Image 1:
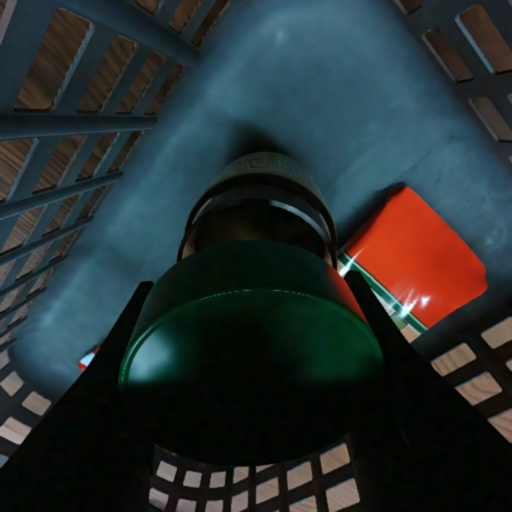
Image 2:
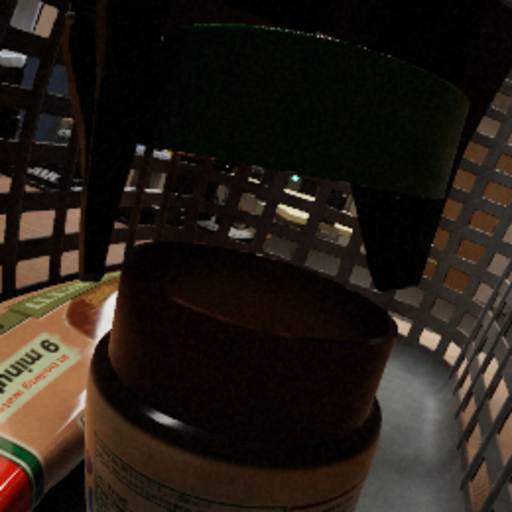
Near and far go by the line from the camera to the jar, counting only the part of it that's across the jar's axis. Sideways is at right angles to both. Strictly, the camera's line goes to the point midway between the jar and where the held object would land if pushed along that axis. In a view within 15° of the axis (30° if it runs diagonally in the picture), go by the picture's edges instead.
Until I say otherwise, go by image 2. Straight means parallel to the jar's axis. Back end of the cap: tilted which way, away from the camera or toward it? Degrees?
Toward the camera, 3°
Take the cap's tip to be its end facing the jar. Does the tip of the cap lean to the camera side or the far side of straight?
It leans to the far side, by 3°.
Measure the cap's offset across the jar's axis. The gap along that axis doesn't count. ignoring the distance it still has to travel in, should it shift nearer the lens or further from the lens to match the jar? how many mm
nearer the lens, 5.9 mm
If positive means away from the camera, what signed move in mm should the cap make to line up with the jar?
-5.9 mm
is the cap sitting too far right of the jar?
no
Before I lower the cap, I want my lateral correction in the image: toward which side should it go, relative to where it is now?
The right.
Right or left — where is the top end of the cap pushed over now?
It is pushed over to the left.
